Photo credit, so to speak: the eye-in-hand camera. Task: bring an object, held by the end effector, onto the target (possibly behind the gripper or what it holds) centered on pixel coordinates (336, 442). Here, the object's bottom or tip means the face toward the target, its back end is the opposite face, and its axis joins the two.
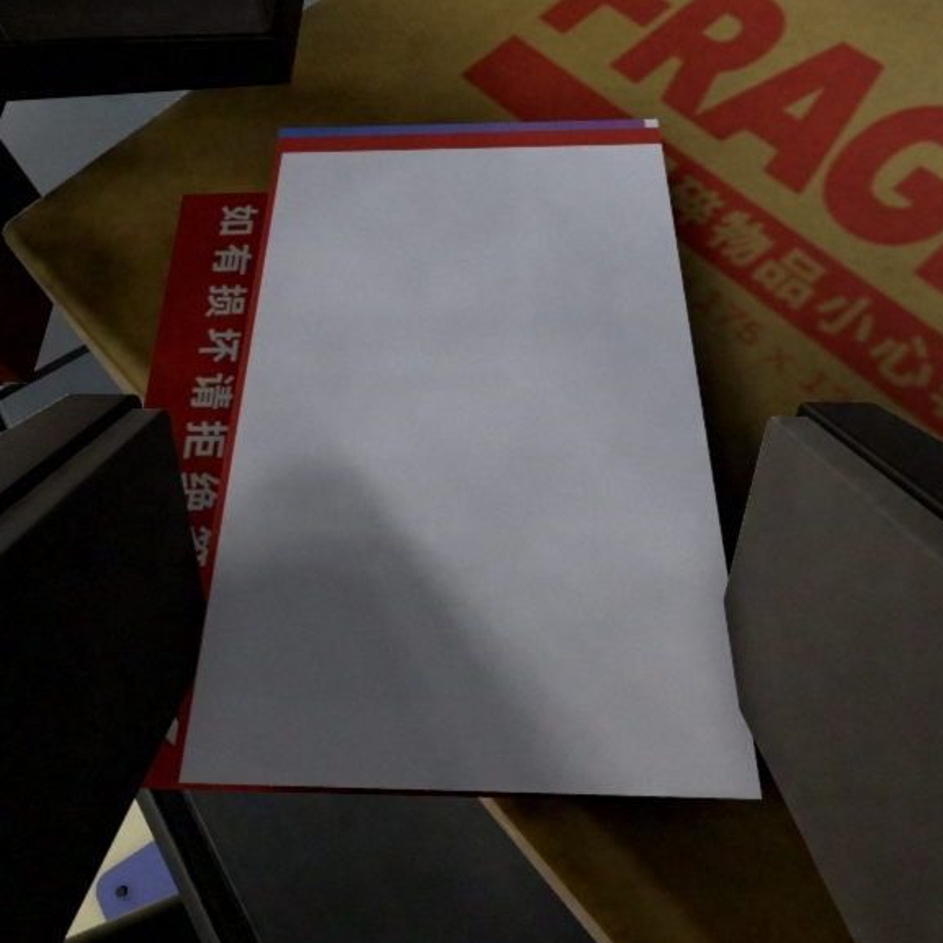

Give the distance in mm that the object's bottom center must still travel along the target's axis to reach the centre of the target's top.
8.3 mm
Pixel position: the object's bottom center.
(462, 383)
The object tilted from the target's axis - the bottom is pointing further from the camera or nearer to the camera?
Nearer
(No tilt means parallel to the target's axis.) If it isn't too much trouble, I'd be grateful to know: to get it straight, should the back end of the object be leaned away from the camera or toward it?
Toward
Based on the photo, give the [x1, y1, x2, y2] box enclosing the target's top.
[68, 182, 559, 802]
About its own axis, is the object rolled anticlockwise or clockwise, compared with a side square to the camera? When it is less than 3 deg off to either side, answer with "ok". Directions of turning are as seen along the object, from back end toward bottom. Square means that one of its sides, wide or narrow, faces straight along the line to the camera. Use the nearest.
ok
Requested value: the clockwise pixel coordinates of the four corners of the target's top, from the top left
(181, 192), (535, 182), (559, 802), (68, 790)
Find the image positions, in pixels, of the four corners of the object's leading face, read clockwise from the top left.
(279, 129), (657, 119), (761, 799), (168, 782)
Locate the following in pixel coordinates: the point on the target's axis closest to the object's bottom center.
(323, 410)
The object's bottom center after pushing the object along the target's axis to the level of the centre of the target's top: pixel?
(463, 417)
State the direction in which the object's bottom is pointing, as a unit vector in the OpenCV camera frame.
[0.05, 0.40, 0.91]
